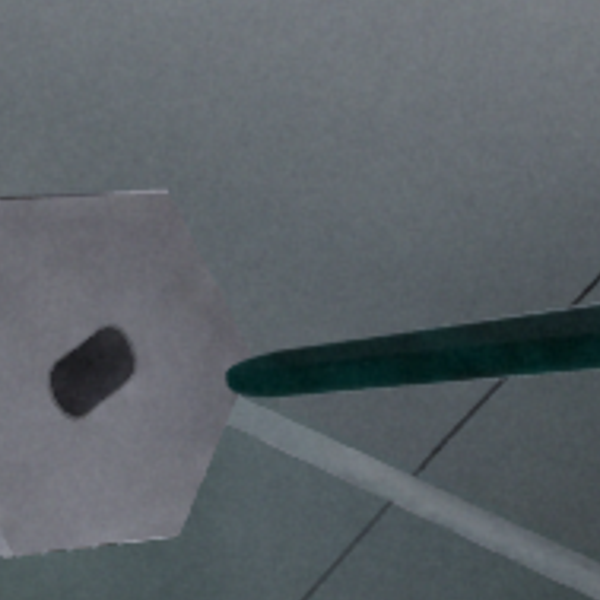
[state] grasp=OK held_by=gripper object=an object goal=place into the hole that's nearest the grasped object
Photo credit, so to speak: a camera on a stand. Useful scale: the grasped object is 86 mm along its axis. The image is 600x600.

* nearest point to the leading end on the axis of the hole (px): [232, 379]
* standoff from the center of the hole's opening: 0.015 m
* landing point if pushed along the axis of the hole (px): [94, 371]
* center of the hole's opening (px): [92, 371]
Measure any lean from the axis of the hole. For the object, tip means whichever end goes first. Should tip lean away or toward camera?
away
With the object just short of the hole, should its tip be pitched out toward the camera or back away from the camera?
Back away from the camera
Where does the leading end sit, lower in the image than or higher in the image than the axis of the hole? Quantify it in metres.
0.000 m
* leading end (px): [234, 378]
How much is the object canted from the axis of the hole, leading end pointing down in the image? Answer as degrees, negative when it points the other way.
8
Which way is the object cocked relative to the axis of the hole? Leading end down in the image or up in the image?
down
